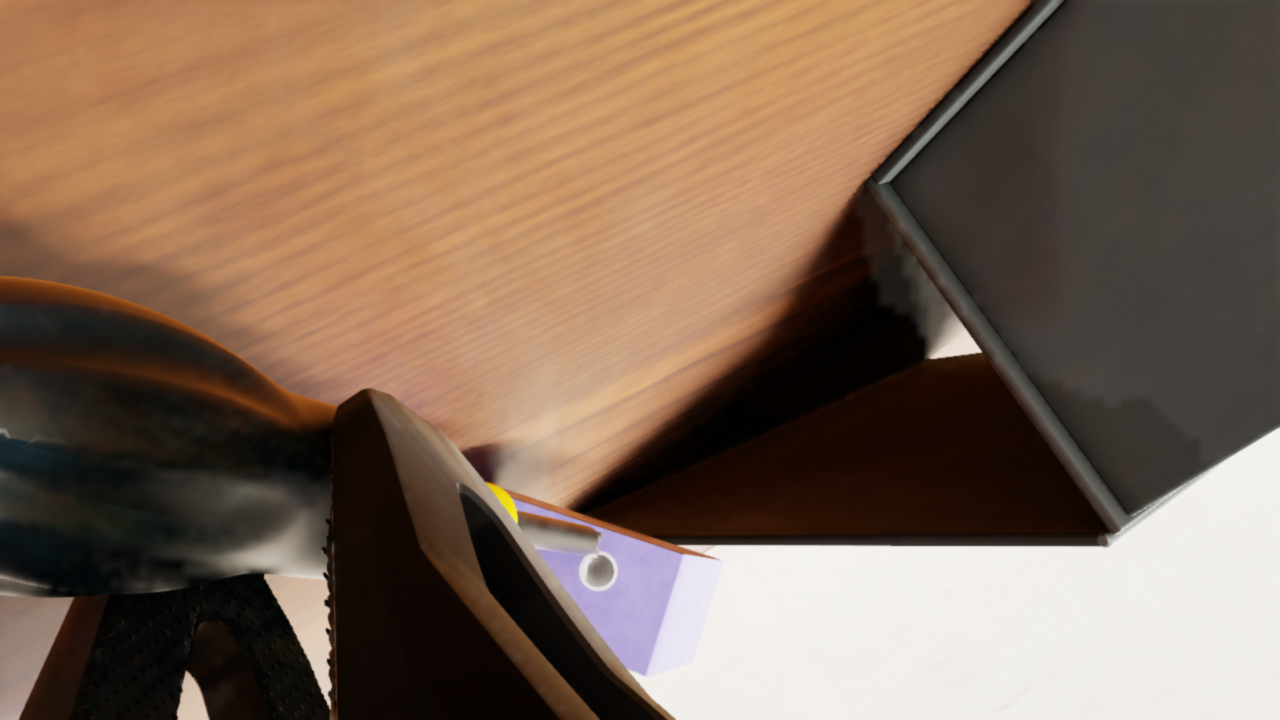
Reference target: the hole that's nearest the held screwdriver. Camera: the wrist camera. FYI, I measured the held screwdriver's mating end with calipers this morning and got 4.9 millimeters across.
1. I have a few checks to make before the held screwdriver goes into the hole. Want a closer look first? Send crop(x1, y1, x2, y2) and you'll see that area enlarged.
crop(500, 460, 670, 630)
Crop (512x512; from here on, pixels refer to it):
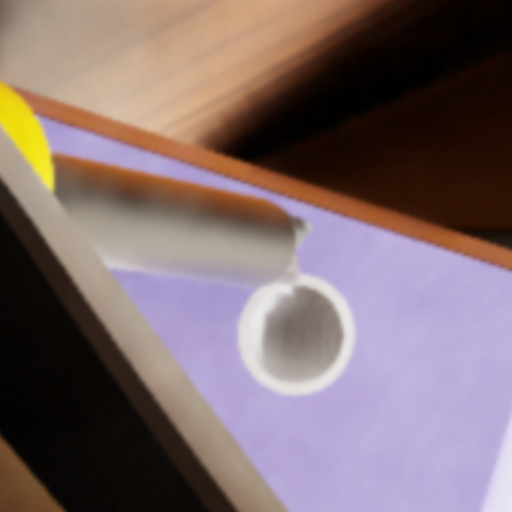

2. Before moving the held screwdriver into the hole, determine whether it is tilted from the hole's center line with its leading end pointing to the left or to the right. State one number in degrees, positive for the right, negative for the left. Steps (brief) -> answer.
Leading end at [288, 249]
30 mm back along its center line: [90, 212]
If it were straight, that would be at [139, 226]
The difference has a component of 49.5 px to the left
At about 20.02 px/mm, that's 49.5 / 20.02 = 2.5 mm
Its back end leans asin(2.5 / 30) = 5° that way, so its leading end points to the right
So: +5

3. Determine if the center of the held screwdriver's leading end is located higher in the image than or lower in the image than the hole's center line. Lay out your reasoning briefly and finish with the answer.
Leading end at [288, 249], hole at [296, 334]
Gap along the axis ≈ 20.7 mm
Pushed straight in, it lands at [370, 262]
Its miss has a component of 71.5 px toward the top of the picture
Scale that way ≈ 16.64 px/mm
Offset = 71.5 / 16.64 = 4.3 mm
So: Higher

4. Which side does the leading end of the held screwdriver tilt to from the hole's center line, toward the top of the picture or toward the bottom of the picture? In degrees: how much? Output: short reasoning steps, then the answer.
Leading end at [288, 249]
30 mm back along its center line: [90, 212]
If it were straight, that would be at [139, 226]
The difference has a component of 14.2 px toward the top of the picture
At about 20.98 px/mm, that's 14.2 / 20.98 = 0.7 mm
Its back end leans asin(0.7 / 30) = 1° that way, so its leading end points toward the bottom of the picture
So: Down, 1°

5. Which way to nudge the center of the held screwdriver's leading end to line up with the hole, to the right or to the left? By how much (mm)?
Left, 4.6 mm

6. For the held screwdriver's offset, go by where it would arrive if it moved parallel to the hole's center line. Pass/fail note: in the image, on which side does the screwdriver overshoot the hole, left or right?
Right

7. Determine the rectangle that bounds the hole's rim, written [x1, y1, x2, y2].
[249, 285, 343, 383]

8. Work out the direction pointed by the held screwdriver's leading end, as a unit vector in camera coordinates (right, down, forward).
[0.29, 0.20, 0.94]

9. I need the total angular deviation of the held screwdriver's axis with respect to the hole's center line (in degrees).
5°
